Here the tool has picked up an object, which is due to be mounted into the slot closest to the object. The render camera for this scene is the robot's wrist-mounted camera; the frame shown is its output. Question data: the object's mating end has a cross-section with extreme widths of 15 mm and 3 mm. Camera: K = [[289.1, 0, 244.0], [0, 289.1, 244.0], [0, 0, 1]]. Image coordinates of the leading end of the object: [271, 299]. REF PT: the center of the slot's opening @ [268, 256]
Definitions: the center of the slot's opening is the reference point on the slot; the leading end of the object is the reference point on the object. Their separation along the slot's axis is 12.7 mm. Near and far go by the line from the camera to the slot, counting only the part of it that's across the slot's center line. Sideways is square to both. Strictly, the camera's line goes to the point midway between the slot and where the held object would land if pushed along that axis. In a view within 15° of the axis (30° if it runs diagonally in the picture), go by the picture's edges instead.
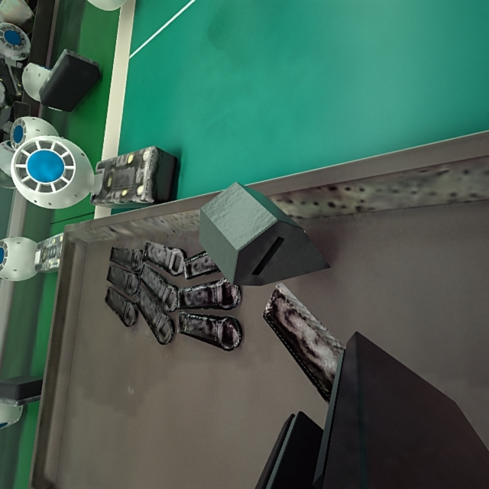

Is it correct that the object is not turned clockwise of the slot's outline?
Yes
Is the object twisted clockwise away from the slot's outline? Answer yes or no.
No
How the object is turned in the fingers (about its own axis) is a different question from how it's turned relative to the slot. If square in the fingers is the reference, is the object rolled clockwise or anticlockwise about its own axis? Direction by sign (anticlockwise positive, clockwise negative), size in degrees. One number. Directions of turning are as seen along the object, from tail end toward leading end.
24
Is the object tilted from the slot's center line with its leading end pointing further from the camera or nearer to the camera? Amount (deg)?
0°
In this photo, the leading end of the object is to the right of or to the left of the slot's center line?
Left
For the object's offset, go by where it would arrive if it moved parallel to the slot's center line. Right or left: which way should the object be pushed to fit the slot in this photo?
It should be pushed to the right.
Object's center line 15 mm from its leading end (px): [303, 337]
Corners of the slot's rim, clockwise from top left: [278, 236], [285, 238], [258, 275], [251, 274]
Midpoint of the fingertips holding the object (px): [361, 417]
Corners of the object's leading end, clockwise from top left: [275, 284], [282, 282], [268, 313], [261, 316]
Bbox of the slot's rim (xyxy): [251, 236, 285, 275]
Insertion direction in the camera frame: [-0.55, -0.61, 0.57]
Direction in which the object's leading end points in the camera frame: [-0.56, -0.60, 0.57]
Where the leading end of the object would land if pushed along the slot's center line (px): [248, 272]
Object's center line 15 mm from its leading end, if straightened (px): [303, 337]
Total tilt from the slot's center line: 1°
